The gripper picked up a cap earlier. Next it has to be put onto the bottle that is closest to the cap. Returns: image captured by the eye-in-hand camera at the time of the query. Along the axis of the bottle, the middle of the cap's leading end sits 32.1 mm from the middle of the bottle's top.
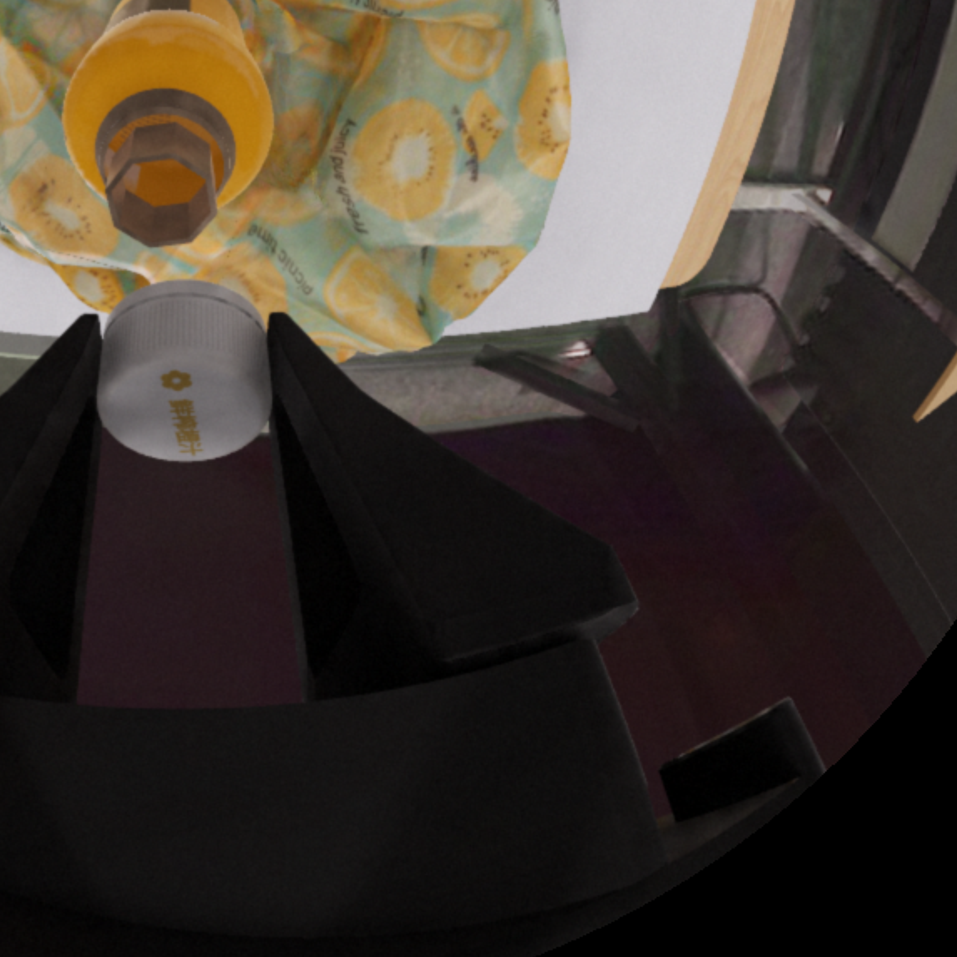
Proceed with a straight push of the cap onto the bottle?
No. Shift the cap 0.60 cm to the left and 1.13 cm nearer to the camera. Then guide it straight on.
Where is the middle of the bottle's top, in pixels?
(161, 202)
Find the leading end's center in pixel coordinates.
(185, 339)
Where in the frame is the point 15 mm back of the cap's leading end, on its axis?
(184, 398)
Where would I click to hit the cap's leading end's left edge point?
(104, 335)
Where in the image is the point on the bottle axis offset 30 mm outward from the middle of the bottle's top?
(154, 287)
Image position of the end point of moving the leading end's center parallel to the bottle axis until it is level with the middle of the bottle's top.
(186, 244)
